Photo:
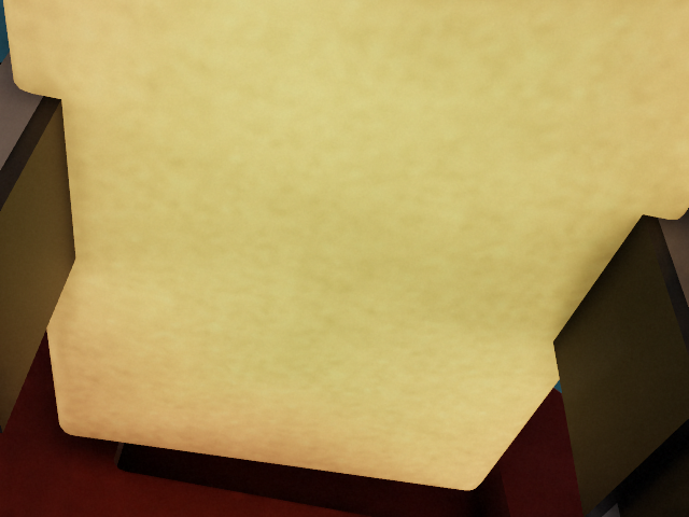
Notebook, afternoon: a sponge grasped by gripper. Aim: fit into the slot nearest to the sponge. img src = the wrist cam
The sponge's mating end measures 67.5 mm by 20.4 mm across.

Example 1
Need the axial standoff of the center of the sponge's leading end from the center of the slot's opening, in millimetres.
8 mm
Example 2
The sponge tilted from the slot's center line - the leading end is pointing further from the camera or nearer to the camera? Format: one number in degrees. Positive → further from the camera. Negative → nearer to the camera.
15
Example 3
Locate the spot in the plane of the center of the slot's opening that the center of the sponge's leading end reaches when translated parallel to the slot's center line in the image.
(270, 442)
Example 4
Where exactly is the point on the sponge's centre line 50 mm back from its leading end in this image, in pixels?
(332, 197)
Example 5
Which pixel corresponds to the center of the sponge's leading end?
(280, 412)
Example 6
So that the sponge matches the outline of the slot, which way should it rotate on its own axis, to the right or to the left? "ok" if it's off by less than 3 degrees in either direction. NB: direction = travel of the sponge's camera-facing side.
ok
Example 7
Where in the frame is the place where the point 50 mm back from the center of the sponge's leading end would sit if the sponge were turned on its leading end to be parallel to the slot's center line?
(370, 152)
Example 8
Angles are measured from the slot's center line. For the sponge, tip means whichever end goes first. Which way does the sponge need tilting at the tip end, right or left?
Left
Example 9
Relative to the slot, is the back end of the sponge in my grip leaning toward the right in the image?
No
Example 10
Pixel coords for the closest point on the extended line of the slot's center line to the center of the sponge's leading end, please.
(336, 426)
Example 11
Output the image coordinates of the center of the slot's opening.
(324, 456)
